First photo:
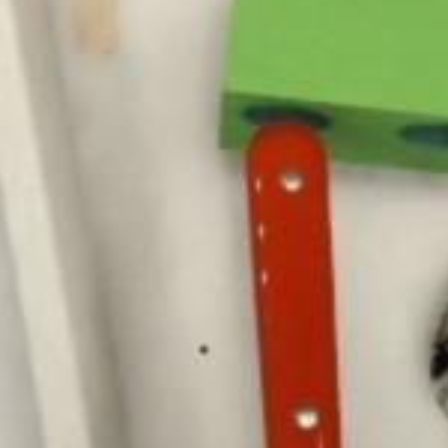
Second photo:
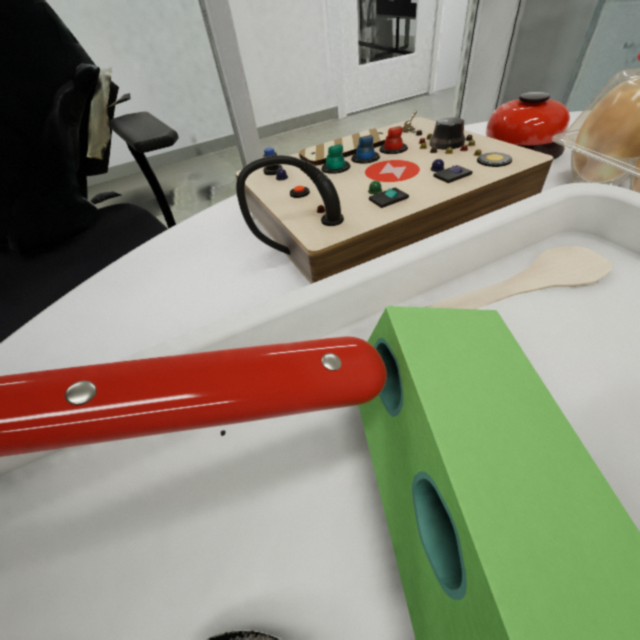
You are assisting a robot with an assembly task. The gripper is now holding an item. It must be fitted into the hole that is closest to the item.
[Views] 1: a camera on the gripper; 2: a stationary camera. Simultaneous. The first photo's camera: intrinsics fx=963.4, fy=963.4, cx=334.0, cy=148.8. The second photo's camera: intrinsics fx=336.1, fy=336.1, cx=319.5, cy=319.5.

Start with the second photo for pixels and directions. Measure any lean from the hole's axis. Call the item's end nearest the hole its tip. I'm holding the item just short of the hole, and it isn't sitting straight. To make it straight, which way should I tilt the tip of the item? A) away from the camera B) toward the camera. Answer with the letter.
B
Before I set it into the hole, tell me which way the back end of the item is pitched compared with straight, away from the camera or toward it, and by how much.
Toward the camera by 5.7°
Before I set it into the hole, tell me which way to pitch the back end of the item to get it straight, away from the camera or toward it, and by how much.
Away from the camera by 5.7°
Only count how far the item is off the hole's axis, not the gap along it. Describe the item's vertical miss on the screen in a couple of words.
Too far up
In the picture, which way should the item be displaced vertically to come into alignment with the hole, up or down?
Down
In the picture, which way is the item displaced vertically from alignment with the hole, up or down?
Up
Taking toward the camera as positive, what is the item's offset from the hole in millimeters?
2.8 mm
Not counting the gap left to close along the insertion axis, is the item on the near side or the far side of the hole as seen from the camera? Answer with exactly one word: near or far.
near
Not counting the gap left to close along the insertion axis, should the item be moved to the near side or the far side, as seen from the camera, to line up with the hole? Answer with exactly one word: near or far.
far
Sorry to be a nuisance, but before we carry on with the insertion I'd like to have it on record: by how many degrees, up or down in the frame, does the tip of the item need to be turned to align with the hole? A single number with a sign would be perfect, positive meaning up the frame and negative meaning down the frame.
-5.7°
